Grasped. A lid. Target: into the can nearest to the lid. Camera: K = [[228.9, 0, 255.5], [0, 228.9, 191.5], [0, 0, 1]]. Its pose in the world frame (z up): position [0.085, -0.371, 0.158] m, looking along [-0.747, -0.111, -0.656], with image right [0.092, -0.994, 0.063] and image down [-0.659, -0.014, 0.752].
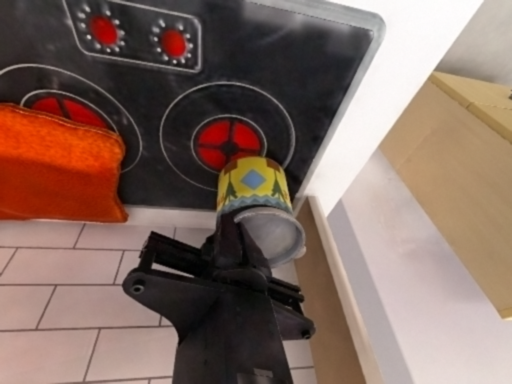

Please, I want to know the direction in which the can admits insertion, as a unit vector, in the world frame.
[0.00, 0.00, -1.00]

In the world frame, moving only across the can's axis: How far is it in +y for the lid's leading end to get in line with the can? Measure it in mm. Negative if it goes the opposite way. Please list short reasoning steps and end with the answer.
Move right ≈ -4.6 mm, along [0.14, -0.99, 0.00]
Move away from the camera ≈ -0.7 mm, along [-0.99, -0.14, 0.00]
y: -4.6 × -0.99 + -0.7 × -0.14 = 4.7 mm
Answer: 4.7

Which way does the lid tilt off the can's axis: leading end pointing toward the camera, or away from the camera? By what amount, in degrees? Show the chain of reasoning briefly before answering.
If it were straight, the lid would be seen about 60° from end-on
It's seen about 47° from end-on
Its back end leans 60 - 47 = 13° toward the camera, so its leading end points away from the camera
Answer: Away, 13 degrees
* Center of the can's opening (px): (255, 227)
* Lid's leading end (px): (261, 234)
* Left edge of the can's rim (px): (218, 230)
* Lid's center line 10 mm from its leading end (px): (262, 244)
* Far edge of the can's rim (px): (257, 245)
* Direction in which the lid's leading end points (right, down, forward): [-0.05, -0.59, 0.80]
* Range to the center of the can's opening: 18.6 cm
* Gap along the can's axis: 6.6 mm
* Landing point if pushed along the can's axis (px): (261, 227)
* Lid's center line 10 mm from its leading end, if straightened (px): (262, 246)
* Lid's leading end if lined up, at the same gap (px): (255, 234)
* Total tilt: 12 degrees
